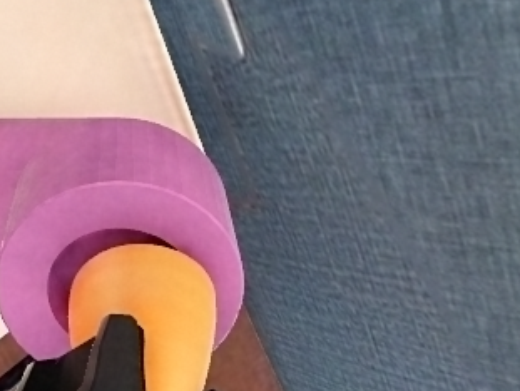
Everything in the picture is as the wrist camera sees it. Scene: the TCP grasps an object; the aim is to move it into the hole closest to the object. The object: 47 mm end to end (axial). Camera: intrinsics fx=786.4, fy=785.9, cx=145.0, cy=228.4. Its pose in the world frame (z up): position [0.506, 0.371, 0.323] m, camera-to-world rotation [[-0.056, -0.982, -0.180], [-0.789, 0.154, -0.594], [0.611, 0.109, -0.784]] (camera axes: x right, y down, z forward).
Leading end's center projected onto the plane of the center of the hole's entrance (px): (141, 292)
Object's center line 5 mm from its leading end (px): (141, 314)

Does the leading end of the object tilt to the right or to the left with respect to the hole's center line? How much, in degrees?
1 degree right

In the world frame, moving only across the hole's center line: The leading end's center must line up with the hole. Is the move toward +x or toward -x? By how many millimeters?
0.2 mm +x

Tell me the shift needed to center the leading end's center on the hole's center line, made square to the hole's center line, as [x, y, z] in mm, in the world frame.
[0.2, 4.3, -3.2]

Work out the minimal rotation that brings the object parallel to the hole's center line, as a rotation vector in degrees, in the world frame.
[1, 4, -3]
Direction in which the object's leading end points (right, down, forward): [0.00, -0.58, 0.81]
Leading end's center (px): (141, 300)
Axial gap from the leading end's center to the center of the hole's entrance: 3.5 mm

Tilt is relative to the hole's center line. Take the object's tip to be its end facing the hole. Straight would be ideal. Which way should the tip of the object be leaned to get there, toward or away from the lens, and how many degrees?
Away from the lens, 5°
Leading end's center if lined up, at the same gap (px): (119, 301)
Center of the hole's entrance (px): (119, 293)

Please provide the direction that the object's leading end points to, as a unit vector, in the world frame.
[0.43, -0.57, -0.70]
